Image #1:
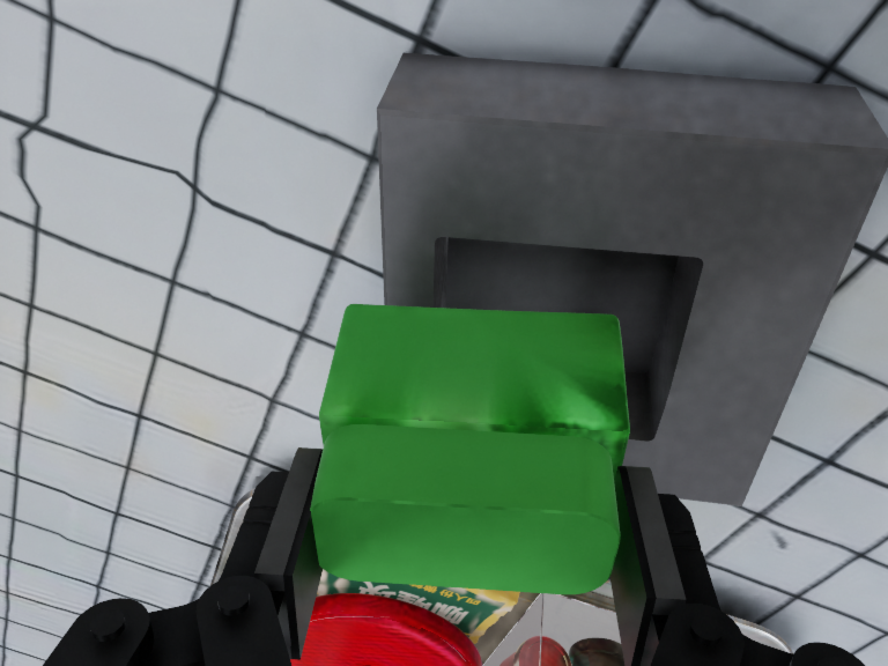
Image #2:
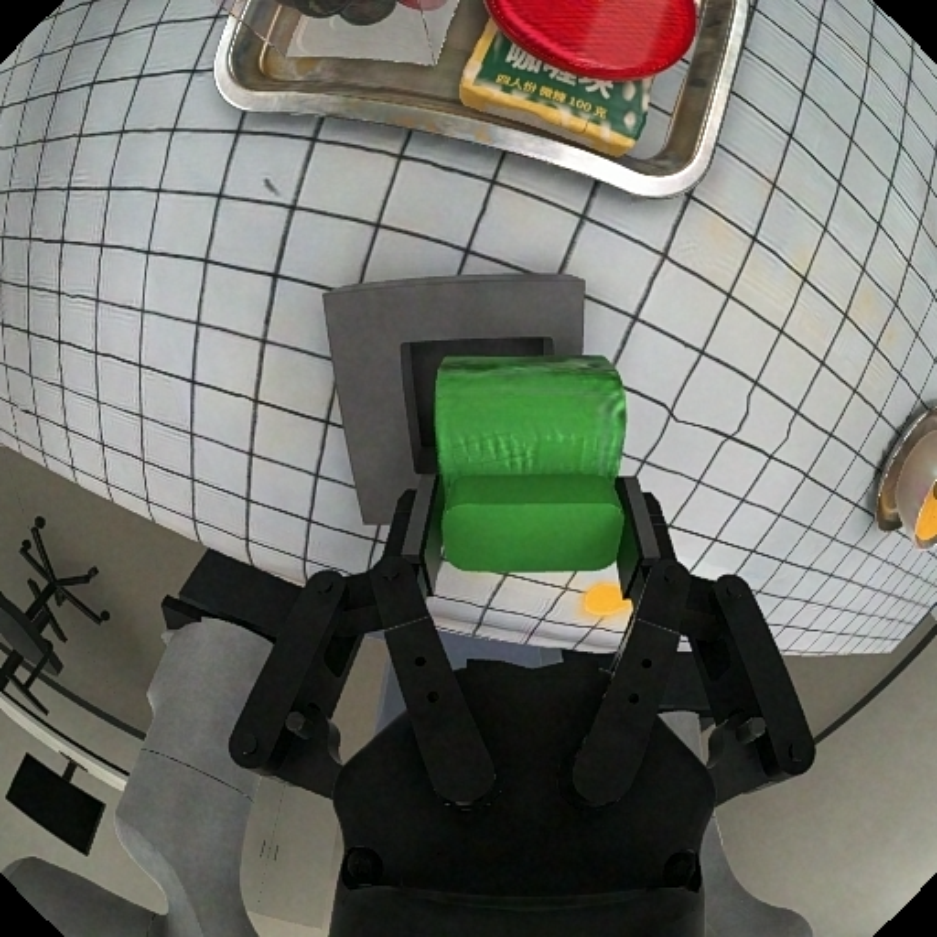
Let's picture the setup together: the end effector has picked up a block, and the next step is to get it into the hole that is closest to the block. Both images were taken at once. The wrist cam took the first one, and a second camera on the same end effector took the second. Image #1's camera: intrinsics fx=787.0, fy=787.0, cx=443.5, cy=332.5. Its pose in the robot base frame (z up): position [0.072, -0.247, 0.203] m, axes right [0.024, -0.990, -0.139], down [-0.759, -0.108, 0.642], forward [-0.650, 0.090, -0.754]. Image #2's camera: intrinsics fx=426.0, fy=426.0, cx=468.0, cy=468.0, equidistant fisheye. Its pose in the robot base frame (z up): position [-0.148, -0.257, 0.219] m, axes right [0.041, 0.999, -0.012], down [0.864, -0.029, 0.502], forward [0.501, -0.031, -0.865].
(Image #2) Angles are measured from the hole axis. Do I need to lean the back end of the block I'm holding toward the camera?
No.
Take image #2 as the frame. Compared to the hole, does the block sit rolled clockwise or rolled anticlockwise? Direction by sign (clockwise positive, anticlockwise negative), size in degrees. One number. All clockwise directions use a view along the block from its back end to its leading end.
-0.3
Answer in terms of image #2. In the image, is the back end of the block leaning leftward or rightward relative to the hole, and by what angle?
Leftward, 4.0°
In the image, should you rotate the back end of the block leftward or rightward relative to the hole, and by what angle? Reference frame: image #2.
Rightward, 4.0°
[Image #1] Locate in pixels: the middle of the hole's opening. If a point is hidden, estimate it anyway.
(553, 346)
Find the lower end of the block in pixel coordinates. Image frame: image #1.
(477, 399)
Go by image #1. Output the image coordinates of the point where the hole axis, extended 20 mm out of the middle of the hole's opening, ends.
(550, 396)
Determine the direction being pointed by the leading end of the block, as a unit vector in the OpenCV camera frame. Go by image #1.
[0.07, -0.66, 0.75]
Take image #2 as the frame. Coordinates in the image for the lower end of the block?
(524, 428)
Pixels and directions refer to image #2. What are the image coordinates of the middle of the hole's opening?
(478, 409)
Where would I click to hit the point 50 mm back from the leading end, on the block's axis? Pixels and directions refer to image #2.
(529, 492)
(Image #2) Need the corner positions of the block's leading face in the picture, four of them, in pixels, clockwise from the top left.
(442, 355), (605, 354), (593, 492), (453, 492)
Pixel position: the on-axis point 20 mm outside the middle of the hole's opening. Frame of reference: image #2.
(479, 427)
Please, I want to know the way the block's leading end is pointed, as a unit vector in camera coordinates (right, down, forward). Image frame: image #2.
[0.08, -0.49, 0.87]
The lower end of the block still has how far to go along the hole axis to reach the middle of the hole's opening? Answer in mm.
23 mm
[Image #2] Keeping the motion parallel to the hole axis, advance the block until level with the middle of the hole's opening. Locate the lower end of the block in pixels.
(519, 407)
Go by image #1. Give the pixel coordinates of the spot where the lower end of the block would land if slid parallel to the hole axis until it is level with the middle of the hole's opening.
(486, 340)
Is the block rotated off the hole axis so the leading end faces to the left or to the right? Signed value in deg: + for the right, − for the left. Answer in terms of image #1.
-4.1
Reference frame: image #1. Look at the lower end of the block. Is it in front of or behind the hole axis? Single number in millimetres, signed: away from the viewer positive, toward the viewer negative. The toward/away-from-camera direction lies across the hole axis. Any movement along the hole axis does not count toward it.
0
